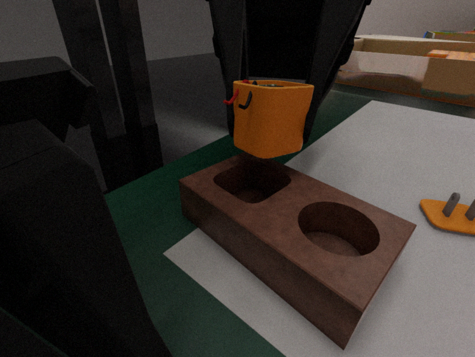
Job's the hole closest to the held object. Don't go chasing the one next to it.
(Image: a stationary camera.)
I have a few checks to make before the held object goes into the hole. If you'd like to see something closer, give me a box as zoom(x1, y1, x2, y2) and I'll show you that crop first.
zoom(170, 70, 350, 250)
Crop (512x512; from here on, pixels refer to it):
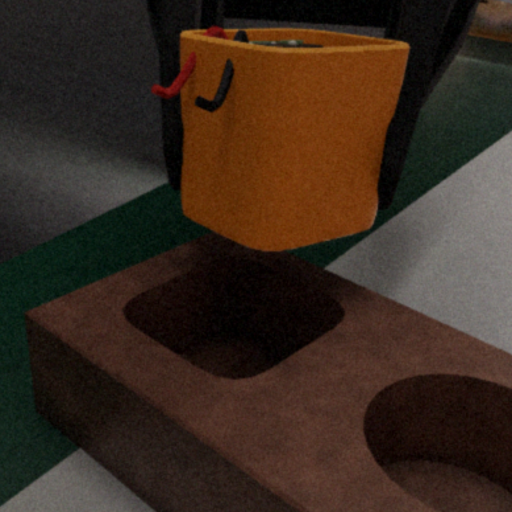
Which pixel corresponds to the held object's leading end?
[276, 221]
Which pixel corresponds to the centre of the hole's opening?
[234, 310]
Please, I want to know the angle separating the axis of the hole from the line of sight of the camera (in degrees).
57.5°
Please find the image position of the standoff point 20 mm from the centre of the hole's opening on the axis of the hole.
[240, 220]
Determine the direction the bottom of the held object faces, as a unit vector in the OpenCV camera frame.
[-0.04, 0.90, 0.43]
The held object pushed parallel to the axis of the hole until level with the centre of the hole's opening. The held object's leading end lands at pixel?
[269, 295]
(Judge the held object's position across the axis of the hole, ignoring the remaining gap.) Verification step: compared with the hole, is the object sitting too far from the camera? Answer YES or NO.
YES
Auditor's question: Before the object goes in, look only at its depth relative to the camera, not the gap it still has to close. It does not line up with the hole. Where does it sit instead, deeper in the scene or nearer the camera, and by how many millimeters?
Deeper in the scene, 7 mm
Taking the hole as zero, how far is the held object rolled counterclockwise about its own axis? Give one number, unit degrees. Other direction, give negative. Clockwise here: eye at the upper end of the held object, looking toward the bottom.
-9.2
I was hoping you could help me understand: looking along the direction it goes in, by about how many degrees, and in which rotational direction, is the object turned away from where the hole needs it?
9.2° clockwise
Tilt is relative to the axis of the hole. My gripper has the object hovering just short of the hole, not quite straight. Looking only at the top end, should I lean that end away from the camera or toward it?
Toward the camera.
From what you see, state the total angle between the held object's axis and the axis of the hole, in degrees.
7.0°
